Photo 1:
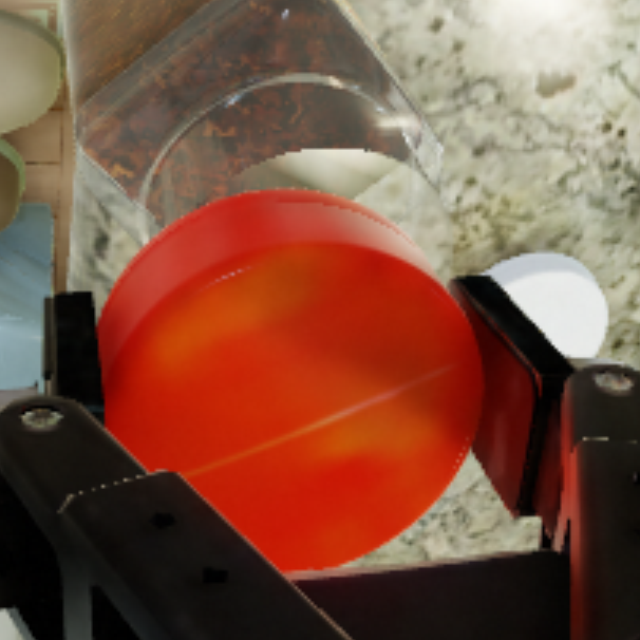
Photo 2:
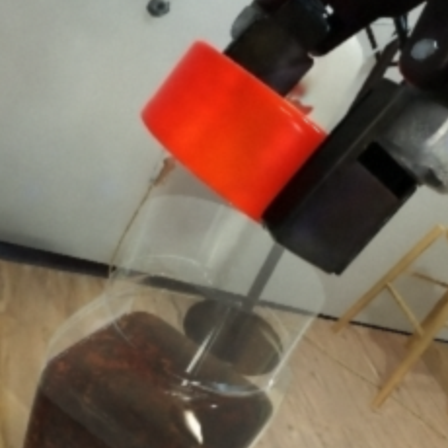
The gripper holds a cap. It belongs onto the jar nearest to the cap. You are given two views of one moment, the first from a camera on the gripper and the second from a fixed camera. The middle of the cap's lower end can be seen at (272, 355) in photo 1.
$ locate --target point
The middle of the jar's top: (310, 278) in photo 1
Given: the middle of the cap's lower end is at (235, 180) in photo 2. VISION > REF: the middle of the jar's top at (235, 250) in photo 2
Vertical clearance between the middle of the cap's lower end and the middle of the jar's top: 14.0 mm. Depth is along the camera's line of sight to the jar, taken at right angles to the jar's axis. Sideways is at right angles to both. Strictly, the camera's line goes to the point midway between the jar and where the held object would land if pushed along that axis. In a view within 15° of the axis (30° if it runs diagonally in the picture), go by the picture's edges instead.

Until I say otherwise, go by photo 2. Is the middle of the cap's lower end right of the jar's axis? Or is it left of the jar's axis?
Left
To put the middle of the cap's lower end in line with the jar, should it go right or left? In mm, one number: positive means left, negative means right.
-7.8
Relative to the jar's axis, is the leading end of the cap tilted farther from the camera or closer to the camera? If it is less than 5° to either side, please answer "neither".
Closer
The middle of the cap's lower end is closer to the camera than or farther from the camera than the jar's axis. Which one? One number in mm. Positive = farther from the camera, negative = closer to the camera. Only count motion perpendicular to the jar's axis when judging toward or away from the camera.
+5.6
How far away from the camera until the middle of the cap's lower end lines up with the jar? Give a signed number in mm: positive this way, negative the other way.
-5.6
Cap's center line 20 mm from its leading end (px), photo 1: (297, 421)
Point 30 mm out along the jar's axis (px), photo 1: (356, 404)
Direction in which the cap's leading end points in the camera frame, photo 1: [-0.03, -0.37, 0.93]
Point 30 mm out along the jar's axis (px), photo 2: (294, 142)
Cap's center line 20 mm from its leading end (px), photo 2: (287, 114)
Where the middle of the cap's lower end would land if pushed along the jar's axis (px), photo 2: (211, 227)
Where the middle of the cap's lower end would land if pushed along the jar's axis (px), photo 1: (255, 299)
